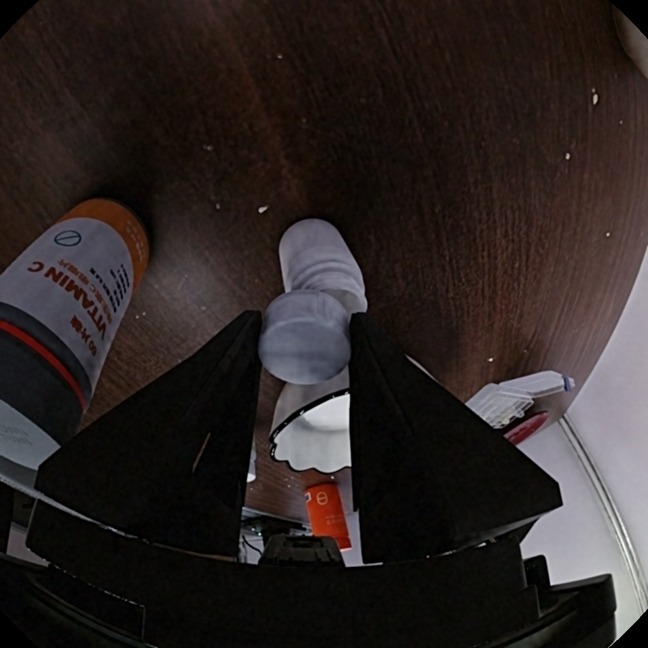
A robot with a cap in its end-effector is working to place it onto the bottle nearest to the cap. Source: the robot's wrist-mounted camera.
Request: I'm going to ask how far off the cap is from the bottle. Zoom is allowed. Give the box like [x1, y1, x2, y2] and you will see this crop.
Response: [190, 200, 430, 440]
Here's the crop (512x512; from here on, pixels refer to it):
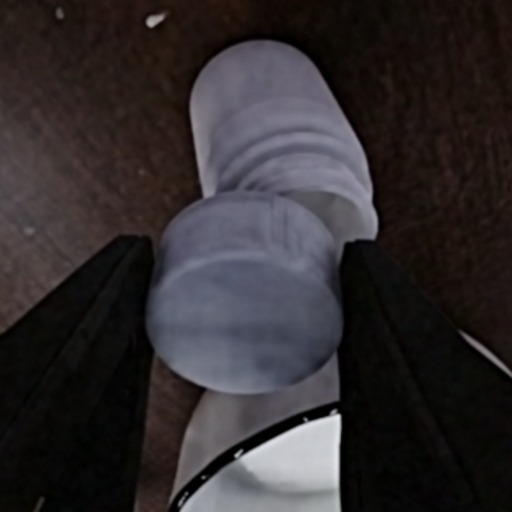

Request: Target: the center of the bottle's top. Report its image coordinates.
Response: [307, 244]

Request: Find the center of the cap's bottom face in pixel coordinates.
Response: [247, 267]

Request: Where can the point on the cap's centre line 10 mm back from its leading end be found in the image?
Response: [244, 308]

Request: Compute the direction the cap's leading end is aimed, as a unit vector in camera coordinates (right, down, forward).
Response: [-0.01, -0.62, 0.78]

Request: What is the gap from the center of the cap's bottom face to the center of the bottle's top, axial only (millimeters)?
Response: 5

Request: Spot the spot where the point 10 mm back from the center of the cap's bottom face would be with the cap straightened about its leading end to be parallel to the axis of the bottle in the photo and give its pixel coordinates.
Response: [256, 311]

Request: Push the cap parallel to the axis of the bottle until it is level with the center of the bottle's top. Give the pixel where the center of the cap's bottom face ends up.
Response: [242, 247]

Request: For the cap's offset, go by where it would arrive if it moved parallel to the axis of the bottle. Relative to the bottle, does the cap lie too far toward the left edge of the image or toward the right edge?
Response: It lies too far toward the left edge.

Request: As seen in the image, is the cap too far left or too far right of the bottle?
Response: Too far left

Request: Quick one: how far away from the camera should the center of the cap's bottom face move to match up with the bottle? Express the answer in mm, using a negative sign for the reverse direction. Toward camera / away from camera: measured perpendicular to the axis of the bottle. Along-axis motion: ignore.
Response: 3

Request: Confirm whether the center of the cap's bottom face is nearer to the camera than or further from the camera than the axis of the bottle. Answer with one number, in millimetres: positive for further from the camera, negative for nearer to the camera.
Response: -3

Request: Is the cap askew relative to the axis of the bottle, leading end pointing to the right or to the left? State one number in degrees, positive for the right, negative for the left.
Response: 9

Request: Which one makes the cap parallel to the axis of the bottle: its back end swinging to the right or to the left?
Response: right

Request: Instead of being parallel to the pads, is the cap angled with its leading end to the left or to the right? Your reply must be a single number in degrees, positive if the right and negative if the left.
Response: 0

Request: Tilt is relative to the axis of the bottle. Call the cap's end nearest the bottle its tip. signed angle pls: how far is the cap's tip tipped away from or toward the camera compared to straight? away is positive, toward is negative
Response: +6°

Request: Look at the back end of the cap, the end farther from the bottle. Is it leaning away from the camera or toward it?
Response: Toward it
